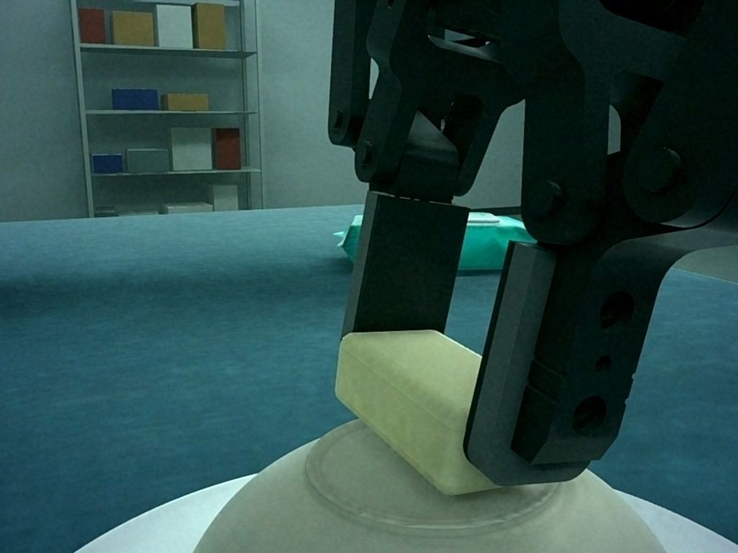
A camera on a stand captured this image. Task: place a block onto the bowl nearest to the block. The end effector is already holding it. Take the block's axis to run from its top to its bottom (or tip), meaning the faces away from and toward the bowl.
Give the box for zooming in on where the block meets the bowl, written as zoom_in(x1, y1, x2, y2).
zoom_in(190, 123, 620, 553)
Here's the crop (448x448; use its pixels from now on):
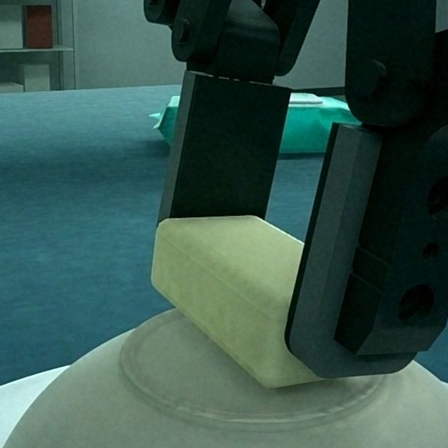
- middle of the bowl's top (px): (252, 353)
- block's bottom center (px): (254, 327)
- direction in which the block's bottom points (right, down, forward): [-0.12, 0.97, 0.22]
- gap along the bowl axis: 5 mm
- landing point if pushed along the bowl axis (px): (253, 353)
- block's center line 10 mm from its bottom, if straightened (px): (255, 276)

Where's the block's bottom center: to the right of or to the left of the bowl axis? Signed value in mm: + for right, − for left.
0

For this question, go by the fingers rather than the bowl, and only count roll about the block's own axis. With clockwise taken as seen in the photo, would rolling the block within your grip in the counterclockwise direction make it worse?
Yes

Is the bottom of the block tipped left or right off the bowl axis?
left

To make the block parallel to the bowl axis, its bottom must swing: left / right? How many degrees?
right, 7°

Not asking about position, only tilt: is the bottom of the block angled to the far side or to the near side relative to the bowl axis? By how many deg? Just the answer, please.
0°
